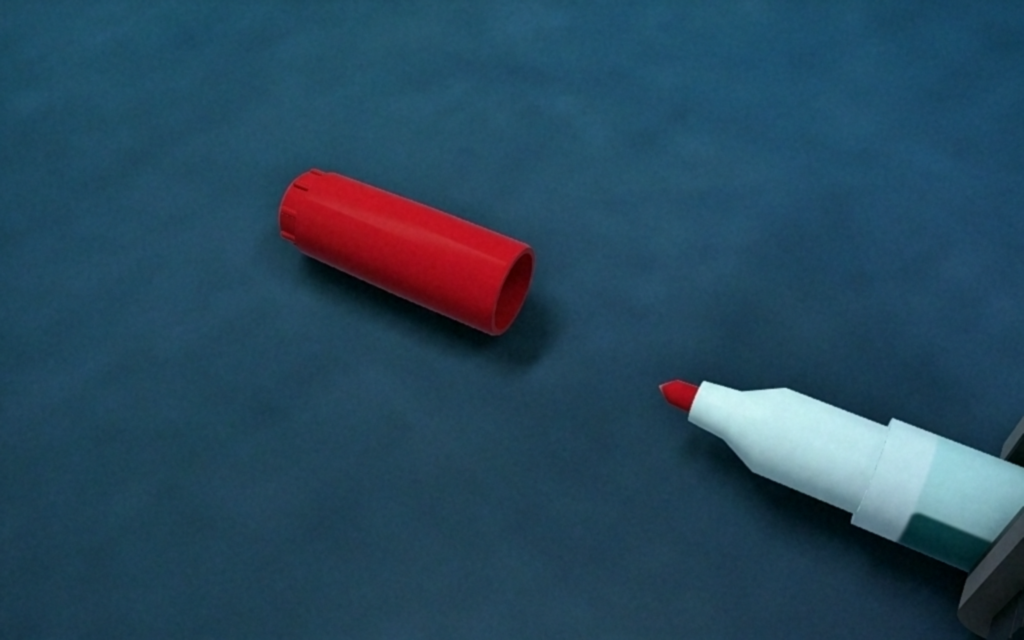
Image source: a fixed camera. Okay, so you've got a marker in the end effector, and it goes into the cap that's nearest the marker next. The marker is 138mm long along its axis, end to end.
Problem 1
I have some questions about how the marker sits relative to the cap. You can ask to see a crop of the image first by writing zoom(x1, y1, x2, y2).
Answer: zoom(350, 70, 840, 560)
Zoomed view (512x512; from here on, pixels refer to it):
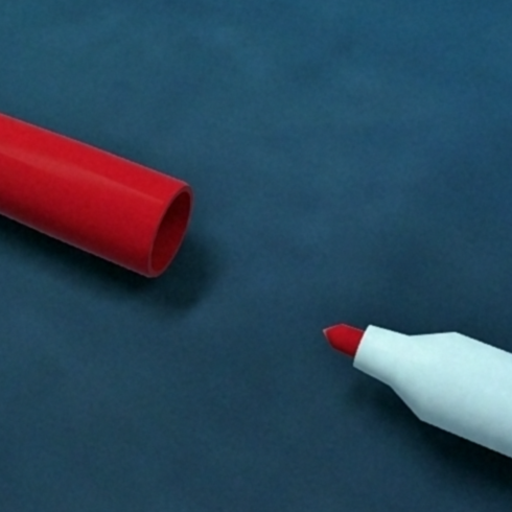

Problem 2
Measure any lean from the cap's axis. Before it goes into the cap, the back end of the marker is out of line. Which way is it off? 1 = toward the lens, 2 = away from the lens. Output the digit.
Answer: 1

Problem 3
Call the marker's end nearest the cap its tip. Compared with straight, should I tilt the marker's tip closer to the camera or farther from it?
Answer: Closer to the camera.

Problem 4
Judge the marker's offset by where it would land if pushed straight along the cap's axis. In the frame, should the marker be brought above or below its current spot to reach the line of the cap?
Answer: Above

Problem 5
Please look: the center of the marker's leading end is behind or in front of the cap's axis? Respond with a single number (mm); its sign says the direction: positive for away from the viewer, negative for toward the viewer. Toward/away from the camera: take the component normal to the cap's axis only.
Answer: -5.6

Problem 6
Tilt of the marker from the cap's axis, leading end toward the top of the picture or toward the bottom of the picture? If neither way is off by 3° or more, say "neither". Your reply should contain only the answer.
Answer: neither

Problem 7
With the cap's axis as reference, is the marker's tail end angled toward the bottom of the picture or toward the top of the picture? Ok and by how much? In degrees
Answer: up, 1°

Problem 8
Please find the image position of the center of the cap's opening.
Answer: (171, 231)

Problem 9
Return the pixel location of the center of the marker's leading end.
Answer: (322, 330)

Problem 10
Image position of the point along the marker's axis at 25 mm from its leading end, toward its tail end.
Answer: (480, 393)

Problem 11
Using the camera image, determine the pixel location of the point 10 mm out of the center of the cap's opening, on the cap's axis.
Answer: (225, 253)

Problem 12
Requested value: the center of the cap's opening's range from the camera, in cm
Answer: 17.7 cm

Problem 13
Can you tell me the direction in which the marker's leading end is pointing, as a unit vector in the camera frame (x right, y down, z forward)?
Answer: [-0.88, -0.35, 0.31]

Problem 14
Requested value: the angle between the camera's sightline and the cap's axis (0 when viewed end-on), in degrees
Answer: 73°

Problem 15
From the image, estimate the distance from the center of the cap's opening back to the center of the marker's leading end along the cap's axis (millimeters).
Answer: 30.2 mm

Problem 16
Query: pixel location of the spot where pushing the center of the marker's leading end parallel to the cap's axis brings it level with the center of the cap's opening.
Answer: (149, 258)
